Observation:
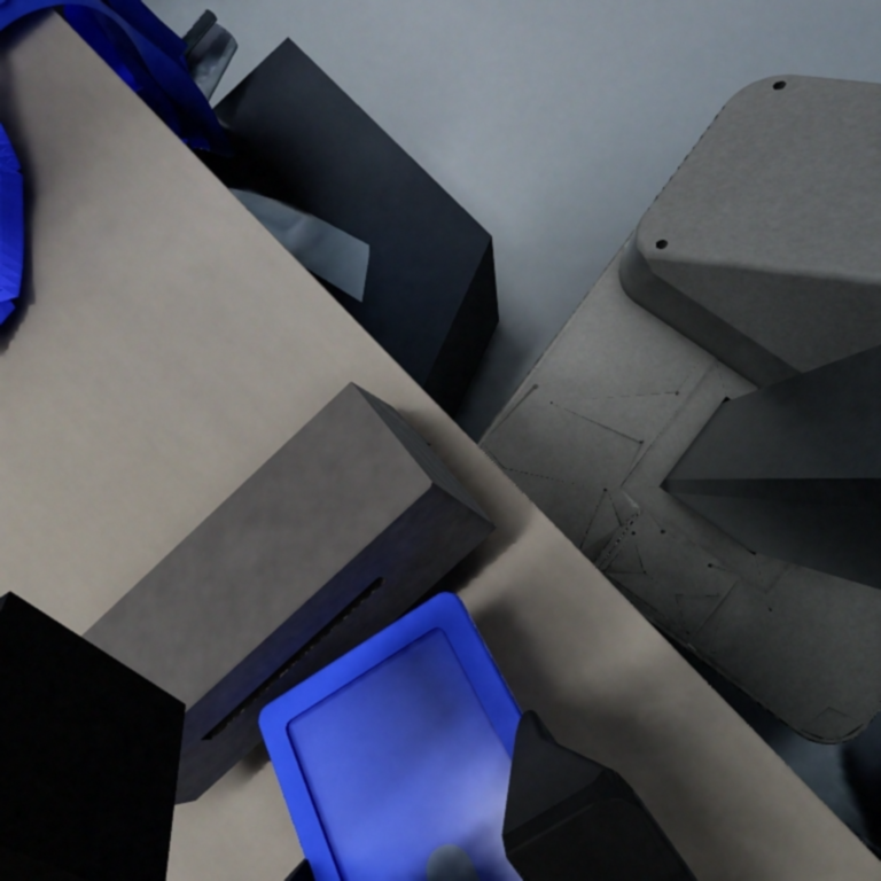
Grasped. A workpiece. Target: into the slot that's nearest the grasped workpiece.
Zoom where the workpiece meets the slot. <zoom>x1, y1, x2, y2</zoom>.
<zoom>60, 310, 590, 840</zoom>
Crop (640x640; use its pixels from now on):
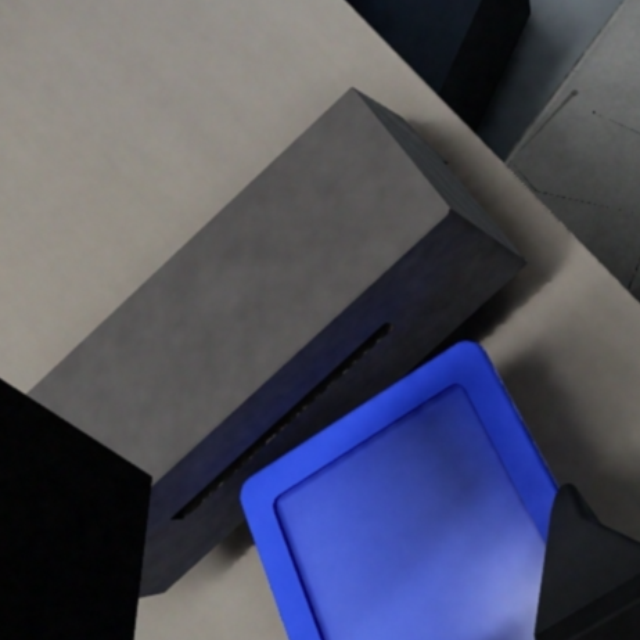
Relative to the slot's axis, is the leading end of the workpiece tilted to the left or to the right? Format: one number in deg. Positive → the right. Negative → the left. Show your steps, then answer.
Leading end at (354, 411)
50 mm back along its center line: (450, 630)
If it were straight, that would be at (476, 611)
The difference has a component of 31.8 px to the left
At about 5.1 px/mm, that's 31.8 / 5.1 = 6.2 mm
Its back end leans asin(6.2 / 50) = 7° that way, so its leading end points to the right
=> 7
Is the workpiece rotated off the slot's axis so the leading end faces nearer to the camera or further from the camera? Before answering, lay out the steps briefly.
If it were straight, the workpiece would be seen about 70° from end-on
It's seen about 76° from end-on
Its back end leans 76 - 70 = 6° further from the camera, so its leading end points nearer to the camera
=> Nearer
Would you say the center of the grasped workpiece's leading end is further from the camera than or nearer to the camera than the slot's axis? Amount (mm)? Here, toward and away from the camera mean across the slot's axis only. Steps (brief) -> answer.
Leading end at (354, 411), slot at (282, 422)
Gap along the axis ≈ 7.4 mm
Pushed straight in, it lands at (339, 386)
Its miss has a component of 0.0 px nearer to the camera
Scale that way ≈ 1.59 px/mm
Offset = 0.0 / 1.59 = 0.0 mm
=> 0.0 mm
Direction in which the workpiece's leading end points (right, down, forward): [-0.46, -0.77, 0.45]
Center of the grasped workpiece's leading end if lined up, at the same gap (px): (297, 449)
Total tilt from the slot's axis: 9°
